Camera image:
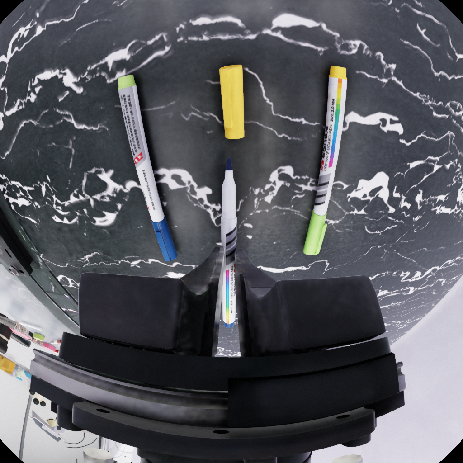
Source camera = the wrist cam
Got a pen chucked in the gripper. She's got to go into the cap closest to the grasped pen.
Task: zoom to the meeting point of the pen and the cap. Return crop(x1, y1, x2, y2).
crop(170, 110, 270, 210)
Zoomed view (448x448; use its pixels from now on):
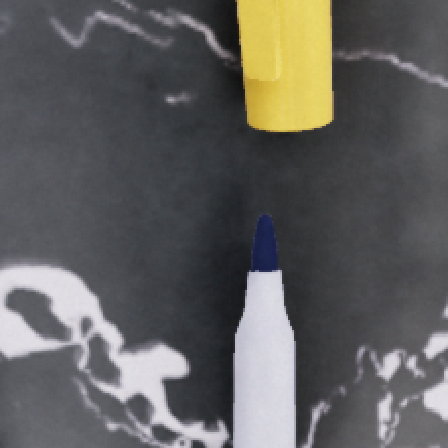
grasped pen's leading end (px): (265, 213)
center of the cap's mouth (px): (290, 120)
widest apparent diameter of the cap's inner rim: 73 px
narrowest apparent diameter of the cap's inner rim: 18 px
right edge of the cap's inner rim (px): (327, 118)
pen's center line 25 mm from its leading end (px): (264, 396)
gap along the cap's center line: 11.8 mm
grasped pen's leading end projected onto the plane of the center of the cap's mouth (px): (259, 127)

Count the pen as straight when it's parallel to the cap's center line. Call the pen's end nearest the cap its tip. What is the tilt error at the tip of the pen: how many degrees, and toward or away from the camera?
16° away from the camera

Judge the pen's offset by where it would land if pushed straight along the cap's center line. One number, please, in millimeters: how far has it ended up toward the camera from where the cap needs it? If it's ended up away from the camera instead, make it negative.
+2.7 mm

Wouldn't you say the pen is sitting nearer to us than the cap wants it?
Yes

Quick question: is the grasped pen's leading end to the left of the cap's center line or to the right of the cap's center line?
left

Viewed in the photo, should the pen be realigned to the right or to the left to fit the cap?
Right

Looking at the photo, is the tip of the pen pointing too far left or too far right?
It's pointing too far right.

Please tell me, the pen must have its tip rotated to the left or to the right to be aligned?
To the left.
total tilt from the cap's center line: 17°
